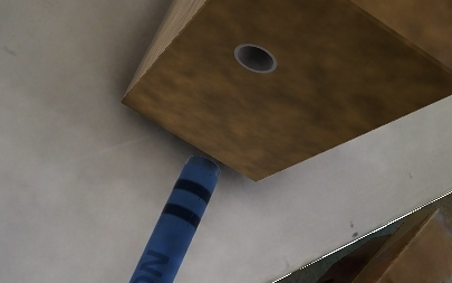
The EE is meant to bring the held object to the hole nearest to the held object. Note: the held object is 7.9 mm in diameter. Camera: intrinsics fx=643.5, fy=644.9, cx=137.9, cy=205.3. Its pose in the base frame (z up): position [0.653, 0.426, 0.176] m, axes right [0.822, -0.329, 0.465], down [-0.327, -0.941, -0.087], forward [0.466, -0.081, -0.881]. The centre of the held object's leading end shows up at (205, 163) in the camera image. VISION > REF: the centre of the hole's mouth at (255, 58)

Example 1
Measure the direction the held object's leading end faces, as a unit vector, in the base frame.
[0.76, 0.65, 0.01]
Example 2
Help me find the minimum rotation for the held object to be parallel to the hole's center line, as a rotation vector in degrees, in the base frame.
[0, 0, 0]
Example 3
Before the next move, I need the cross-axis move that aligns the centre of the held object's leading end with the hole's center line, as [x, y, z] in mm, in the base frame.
[1.9, -2.2, -4.4]
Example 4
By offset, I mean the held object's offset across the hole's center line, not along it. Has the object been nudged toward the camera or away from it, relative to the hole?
Toward it
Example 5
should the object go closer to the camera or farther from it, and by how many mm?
farther from the camera, 5.2 mm
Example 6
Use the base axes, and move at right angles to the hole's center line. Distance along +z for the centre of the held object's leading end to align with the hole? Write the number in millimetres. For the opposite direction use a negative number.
-4.4
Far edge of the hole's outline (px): (250, 68)
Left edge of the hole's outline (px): (237, 51)
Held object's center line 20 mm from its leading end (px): (166, 247)
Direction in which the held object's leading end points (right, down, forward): [0.42, -0.86, 0.30]
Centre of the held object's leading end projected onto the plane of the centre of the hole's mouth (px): (258, 45)
